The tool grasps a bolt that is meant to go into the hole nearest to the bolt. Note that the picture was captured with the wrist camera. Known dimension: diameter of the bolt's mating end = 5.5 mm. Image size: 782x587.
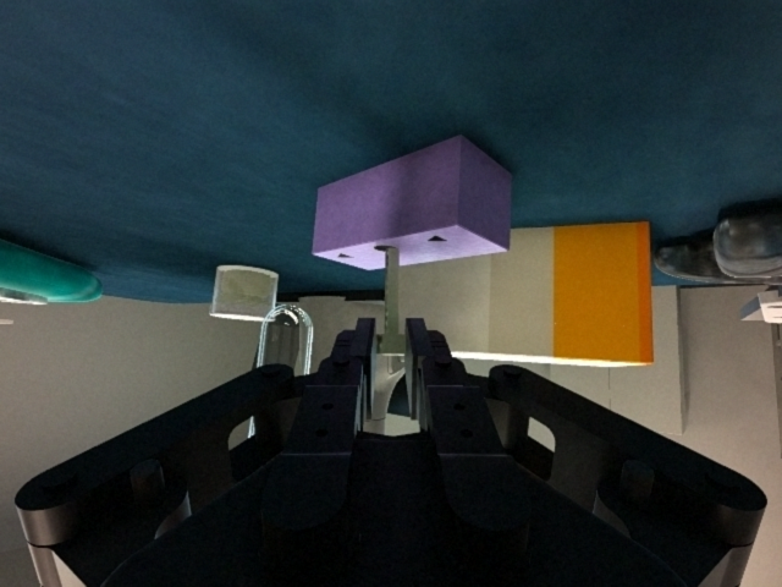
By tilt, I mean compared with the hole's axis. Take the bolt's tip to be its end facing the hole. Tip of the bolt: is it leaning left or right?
Left.

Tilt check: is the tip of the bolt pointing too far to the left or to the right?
left

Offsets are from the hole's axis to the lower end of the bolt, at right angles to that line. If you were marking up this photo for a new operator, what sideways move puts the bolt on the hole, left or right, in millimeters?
Left, 3 mm

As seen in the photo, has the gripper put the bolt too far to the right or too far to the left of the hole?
It has put it too far to the right.

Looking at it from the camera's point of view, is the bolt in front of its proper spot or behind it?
front

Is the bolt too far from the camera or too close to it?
Too close to the camera, by 3 mm.

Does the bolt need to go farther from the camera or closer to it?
Farther from the camera, by 3 mm.
